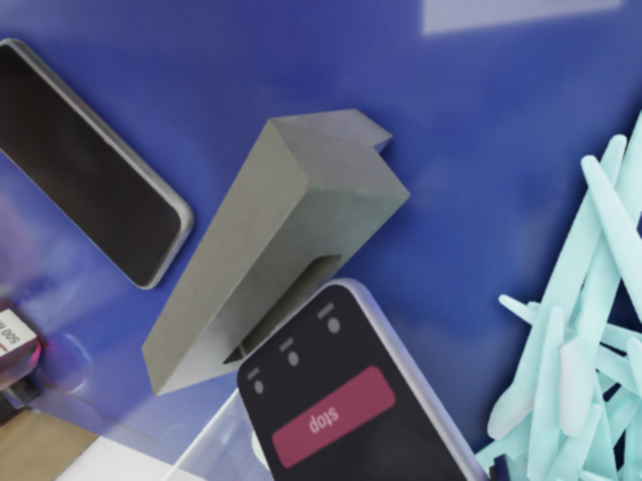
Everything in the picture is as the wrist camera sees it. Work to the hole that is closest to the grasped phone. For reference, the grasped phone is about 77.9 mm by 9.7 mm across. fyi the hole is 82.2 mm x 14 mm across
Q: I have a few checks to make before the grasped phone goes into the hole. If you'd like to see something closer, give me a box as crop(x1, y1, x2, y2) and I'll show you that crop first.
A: crop(80, 101, 460, 481)
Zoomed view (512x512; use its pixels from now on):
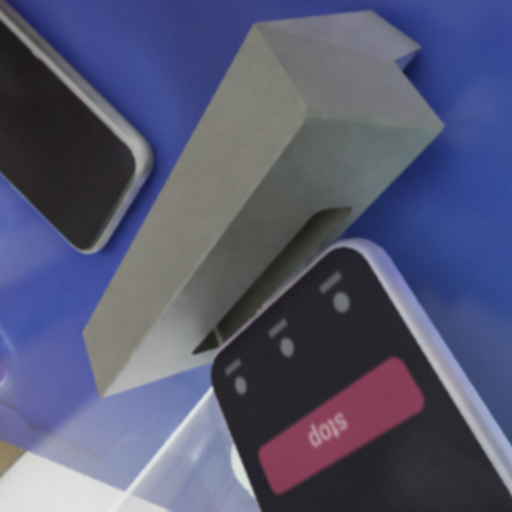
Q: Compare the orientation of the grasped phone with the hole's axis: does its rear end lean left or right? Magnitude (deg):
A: right, 1 deg
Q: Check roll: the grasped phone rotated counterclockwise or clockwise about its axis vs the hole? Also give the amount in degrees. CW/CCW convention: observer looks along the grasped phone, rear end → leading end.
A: clockwise, 8 deg
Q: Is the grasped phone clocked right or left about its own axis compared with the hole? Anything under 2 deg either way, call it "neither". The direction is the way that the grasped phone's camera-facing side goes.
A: right
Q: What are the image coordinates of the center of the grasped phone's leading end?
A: (276, 299)
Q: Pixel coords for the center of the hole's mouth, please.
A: (261, 290)
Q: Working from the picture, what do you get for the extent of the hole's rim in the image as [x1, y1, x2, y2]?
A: [188, 206, 356, 356]
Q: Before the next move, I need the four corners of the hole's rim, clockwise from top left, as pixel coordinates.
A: (318, 209), (356, 206), (223, 345), (188, 356)
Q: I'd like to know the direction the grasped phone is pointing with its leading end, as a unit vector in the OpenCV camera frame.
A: [-0.48, -0.77, 0.43]
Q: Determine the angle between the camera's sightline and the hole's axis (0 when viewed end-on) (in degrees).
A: 72 deg
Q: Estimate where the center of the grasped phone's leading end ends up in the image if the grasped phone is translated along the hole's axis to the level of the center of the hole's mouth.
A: (271, 289)
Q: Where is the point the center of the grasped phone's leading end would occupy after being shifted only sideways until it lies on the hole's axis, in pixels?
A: (266, 301)
